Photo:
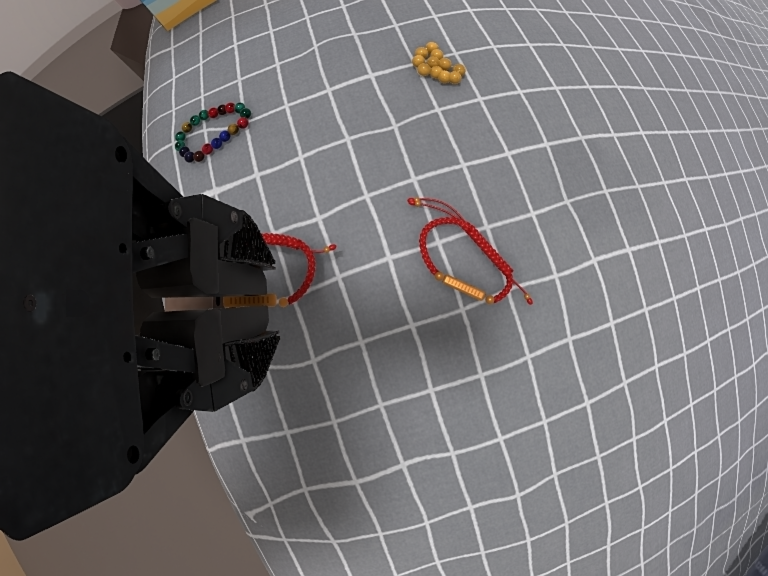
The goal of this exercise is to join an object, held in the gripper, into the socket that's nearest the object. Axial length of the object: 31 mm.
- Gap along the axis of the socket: 4 mm
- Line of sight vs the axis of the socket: 62°
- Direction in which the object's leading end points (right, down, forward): [-0.95, 0.02, -0.30]
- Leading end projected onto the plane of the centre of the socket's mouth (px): (216, 301)
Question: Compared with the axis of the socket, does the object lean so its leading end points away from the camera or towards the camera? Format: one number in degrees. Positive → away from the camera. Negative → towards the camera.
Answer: -19
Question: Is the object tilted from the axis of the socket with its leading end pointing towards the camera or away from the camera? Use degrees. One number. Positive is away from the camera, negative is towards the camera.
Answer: -19
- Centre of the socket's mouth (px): (218, 298)
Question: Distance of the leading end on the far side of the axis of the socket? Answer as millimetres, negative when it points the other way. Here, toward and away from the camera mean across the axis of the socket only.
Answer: -2
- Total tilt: 19°
